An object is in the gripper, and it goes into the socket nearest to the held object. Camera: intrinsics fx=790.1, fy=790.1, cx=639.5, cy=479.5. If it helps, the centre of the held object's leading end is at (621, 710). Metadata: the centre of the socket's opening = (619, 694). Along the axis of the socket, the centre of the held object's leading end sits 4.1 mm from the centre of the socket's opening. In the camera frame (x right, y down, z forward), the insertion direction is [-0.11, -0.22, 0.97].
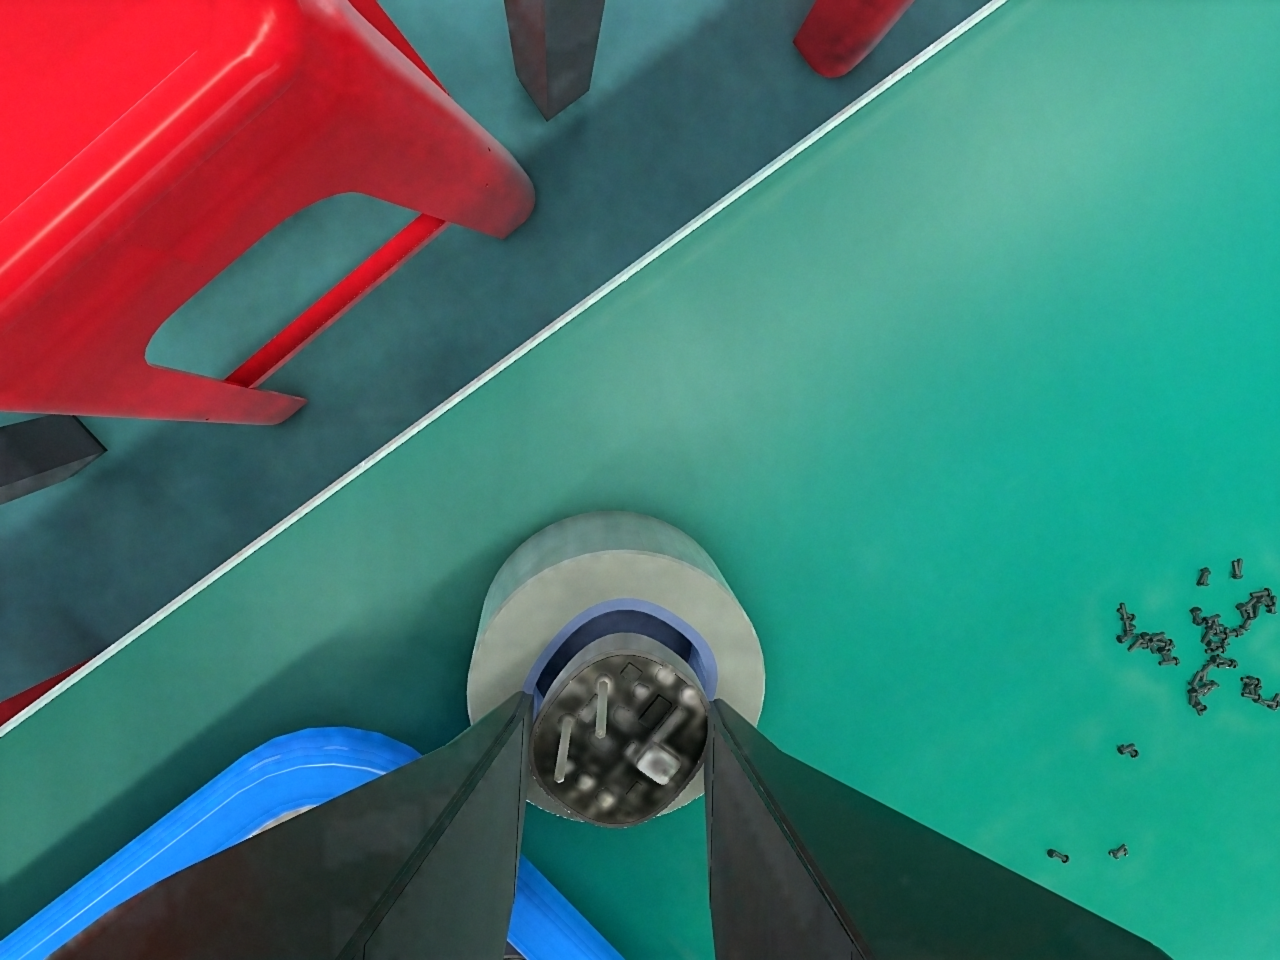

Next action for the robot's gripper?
Tilt the object's tail end 4 deg right and 5 deg farther from the camera, pivoting on its leading end. Shift the object 0.6 mm closer to the camera. Then push it straight in.
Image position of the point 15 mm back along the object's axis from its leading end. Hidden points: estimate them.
(620, 756)
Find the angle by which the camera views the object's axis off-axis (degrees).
25
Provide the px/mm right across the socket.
6.1
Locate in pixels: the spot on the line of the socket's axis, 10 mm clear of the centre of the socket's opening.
(624, 725)
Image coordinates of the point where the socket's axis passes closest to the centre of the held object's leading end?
(621, 706)
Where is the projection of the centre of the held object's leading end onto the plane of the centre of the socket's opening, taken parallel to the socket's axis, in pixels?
(618, 697)
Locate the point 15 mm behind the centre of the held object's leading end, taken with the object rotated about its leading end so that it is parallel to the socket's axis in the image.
(630, 763)
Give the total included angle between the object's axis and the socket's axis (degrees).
7
